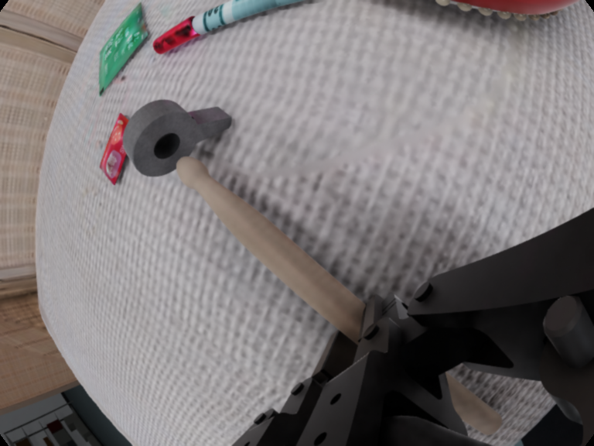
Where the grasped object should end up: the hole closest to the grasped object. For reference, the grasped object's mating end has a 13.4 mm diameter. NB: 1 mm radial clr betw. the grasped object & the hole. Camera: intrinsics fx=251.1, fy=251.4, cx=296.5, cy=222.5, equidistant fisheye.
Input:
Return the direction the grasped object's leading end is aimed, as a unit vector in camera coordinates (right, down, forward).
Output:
[-0.75, -0.65, 0.12]
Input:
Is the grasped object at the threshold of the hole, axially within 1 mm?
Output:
no
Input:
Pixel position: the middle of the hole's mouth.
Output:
(167, 146)
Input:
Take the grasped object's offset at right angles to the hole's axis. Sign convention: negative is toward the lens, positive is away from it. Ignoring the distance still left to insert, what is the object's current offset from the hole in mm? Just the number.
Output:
3.6
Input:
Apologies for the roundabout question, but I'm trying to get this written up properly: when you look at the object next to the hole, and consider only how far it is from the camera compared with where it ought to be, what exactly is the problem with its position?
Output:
It's too far from the camera
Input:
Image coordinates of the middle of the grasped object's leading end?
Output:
(180, 161)
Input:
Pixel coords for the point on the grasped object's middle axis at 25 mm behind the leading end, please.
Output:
(212, 191)
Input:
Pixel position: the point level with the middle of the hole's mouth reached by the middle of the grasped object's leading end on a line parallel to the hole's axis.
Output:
(170, 149)
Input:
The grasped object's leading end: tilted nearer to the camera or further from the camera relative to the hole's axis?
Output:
nearer
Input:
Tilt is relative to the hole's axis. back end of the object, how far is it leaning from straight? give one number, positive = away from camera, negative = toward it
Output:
+5°
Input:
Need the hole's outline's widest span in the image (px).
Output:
30
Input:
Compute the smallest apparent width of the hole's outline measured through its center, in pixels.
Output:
20
